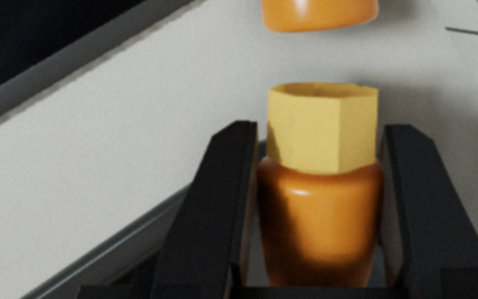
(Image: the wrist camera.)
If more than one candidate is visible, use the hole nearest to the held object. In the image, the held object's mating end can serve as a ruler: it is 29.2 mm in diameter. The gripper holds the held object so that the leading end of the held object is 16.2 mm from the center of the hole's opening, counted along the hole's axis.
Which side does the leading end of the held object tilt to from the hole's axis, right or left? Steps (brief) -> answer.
Leading end at [325, 89]
50 mm back along its center line: [318, 271]
If it were straight, that would be at [344, 259]
The difference has a component of 27.0 px left
At about 3.56 px/mm, that's 27.0 / 3.56 = 7.6 mm
Its rear end leans asin(7.6 / 50) = 9° that way, so its leading end points right
So: Right

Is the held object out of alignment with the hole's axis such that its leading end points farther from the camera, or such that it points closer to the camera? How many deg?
5 degrees farther
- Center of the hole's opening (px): [321, 24]
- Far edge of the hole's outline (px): [321, 20]
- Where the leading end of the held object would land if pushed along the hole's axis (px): [318, 31]
